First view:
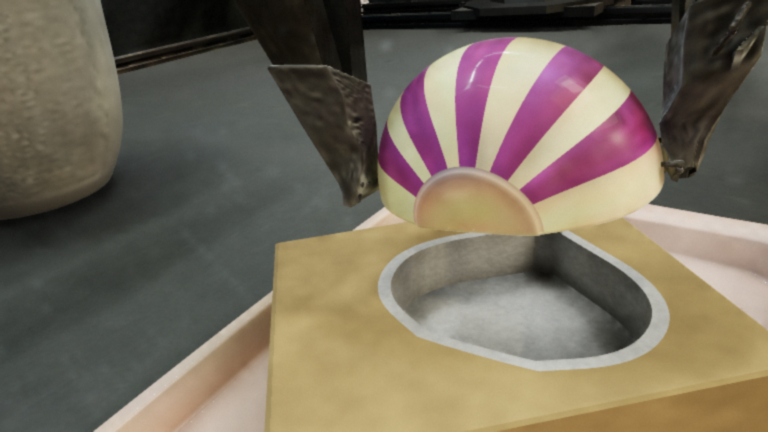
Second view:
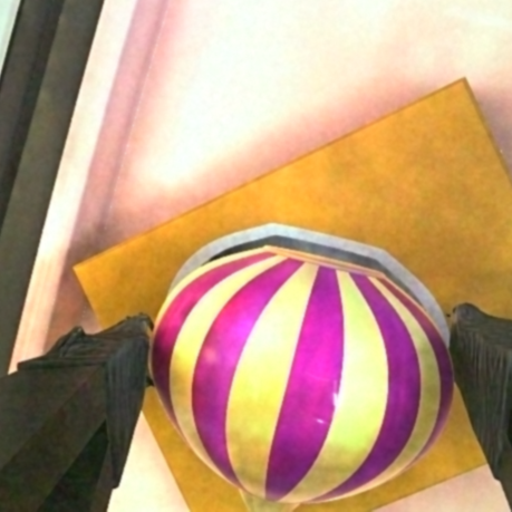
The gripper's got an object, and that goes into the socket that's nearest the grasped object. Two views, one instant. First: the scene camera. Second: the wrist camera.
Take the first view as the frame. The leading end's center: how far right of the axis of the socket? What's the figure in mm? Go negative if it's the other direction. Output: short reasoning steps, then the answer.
Leading end at (511, 185), socket at (512, 285)
Gap along the axis ≈ 25.5 mm
Pushed straight in, it lands at (511, 286)
Its miss has a component of 1.6 px left
Scale that way ≈ 4.46 px/mm
Offset = 1.6 / 4.46 = 0.4 mm
=> -0.4

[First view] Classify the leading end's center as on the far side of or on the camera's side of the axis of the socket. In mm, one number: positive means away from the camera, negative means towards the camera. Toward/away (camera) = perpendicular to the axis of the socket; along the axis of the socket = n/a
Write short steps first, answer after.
Leading end at (511, 185), socket at (512, 285)
Gap along the axis ≈ 25.5 mm
Pushed straight in, it lands at (511, 286)
Its miss has a component of 0.7 px towards the camera
Scale that way ≈ 2.47 px/mm
Offset = 0.7 / 2.47 = 0.3 mm
=> -0.3

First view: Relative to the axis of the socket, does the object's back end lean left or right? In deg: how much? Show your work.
Leading end at (511, 185)
30 mm back along its center line: (493, 39)
If it were straight, that would be at (512, 36)
The difference has a component of 19.3 px left
At about 5.56 px/mm, that's 19.3 / 5.56 = 3.5 mm
Its back end leans asin(3.5 / 30) = 7° that way, so its leading end points right
=> 7° left

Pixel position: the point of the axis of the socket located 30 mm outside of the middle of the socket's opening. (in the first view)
(513, 164)

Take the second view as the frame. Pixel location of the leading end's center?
(297, 368)

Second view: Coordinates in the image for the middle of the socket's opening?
(302, 343)

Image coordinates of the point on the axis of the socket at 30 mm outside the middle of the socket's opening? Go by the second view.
(294, 375)

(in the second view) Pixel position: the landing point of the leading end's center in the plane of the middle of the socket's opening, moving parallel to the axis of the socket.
(304, 342)
